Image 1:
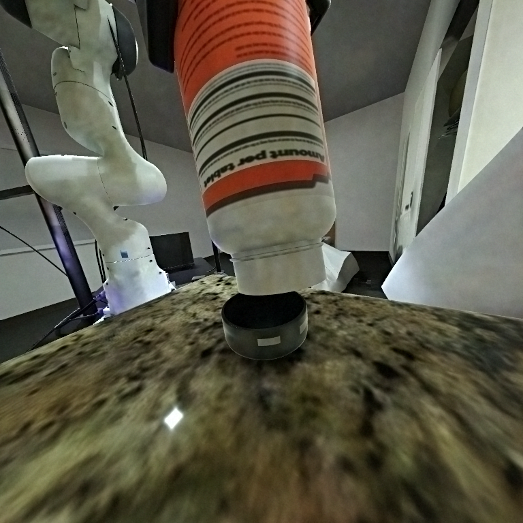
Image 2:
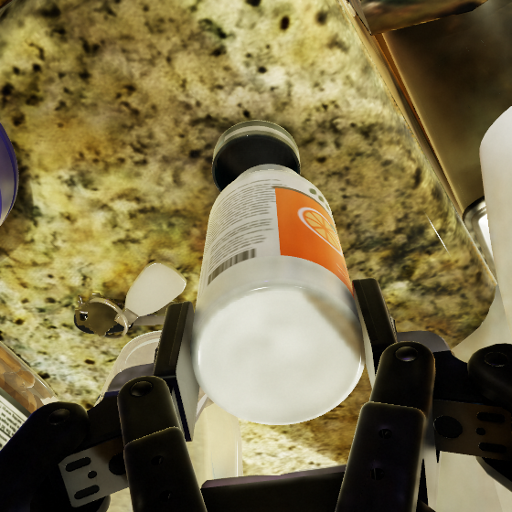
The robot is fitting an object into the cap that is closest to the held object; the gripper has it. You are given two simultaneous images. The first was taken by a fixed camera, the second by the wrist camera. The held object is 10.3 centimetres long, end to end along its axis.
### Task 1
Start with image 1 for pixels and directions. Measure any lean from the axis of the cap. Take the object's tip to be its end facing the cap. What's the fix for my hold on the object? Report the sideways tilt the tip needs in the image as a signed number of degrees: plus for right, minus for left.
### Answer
-5°
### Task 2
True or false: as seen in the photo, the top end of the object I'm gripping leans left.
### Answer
True
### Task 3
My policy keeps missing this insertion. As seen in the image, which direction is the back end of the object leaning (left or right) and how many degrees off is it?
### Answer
Left, 5 degrees
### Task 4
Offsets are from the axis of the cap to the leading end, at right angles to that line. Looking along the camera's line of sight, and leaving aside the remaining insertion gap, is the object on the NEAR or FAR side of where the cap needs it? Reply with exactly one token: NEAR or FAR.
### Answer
NEAR
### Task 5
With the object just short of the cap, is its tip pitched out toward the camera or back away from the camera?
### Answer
Out toward the camera
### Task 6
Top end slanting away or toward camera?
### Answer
away
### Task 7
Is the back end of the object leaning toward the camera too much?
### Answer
No
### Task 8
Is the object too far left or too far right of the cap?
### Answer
right
